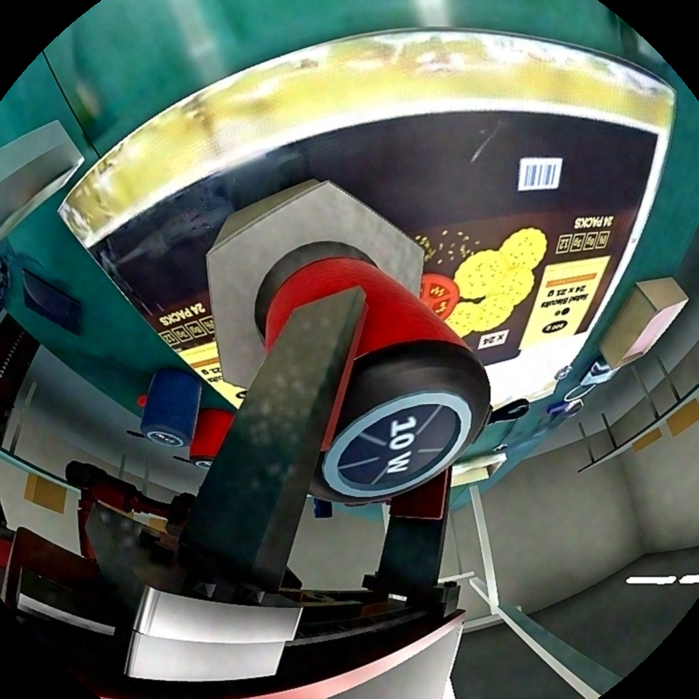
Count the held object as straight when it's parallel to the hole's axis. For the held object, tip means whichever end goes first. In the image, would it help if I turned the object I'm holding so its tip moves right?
No
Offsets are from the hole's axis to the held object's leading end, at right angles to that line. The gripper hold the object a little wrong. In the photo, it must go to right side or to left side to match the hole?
Left side
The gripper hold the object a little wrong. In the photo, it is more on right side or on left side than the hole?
Right side
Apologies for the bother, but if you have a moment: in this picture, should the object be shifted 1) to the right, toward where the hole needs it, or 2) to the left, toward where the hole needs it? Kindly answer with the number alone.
2
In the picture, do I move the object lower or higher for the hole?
Move it higher in the picture.
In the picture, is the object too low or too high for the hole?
It's too low in the picture.
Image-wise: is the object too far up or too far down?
Too far down
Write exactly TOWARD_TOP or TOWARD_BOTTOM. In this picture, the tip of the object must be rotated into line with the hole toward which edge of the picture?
TOWARD_BOTTOM
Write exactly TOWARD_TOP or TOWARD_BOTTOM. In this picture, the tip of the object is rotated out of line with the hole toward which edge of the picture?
TOWARD_TOP
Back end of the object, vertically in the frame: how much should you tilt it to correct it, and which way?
7°, up
